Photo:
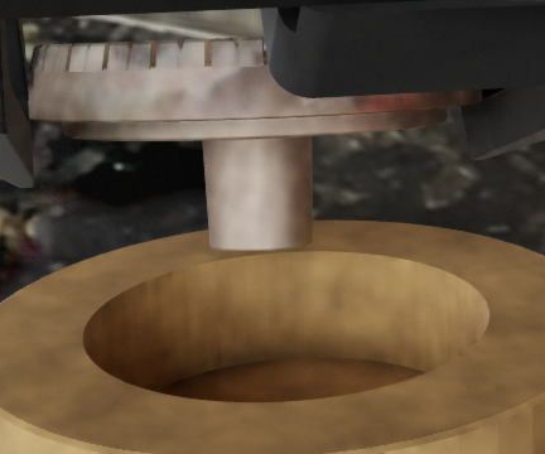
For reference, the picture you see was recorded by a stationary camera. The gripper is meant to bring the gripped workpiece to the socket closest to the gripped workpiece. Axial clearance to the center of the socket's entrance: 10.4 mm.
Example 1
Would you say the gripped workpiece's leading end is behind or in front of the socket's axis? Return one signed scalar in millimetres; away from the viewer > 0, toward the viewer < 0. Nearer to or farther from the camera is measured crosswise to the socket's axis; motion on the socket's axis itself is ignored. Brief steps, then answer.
Leading end at (261, 245), socket at (286, 318)
Gap along the axis ≈ 10.4 mm
Pushed straight in, it lands at (265, 297)
Its miss has a component of 21.9 px away from the viewer
Scale that way ≈ 1.94 px/mm
Offset = 21.9 / 1.94 = 11.3 mm
=> 11.3
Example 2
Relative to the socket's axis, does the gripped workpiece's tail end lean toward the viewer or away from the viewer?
Away
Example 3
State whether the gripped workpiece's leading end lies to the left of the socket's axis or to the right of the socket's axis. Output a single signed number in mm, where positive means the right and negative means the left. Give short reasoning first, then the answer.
Leading end at (261, 245), socket at (286, 318)
Gap along the axis ≈ 10.4 mm
Pushed straight in, it lands at (265, 297)
Its miss has a component of 19.7 px to the left
Scale that way ≈ 5.44 px/mm
Offset = 19.7 / 5.44 = 3.6 mm
=> -3.6
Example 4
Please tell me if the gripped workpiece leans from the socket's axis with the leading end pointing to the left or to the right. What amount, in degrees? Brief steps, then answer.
Leading end at (261, 245)
30 mm back along its center line: (254, 83)
If it were straight, that would be at (250, 87)
The difference has a component of 4.2 px to the right
At about 5.52 px/mm, that's 4.2 / 5.52 = 0.8 mm
Its tail end leans asin(0.8 / 30) = 2° that way, so its leading end points to the left
=> Left, 2°
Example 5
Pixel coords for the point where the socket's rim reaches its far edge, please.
(281, 252)
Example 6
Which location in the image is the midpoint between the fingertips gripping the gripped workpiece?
(253, 142)
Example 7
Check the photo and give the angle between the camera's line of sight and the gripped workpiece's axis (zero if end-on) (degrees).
83°
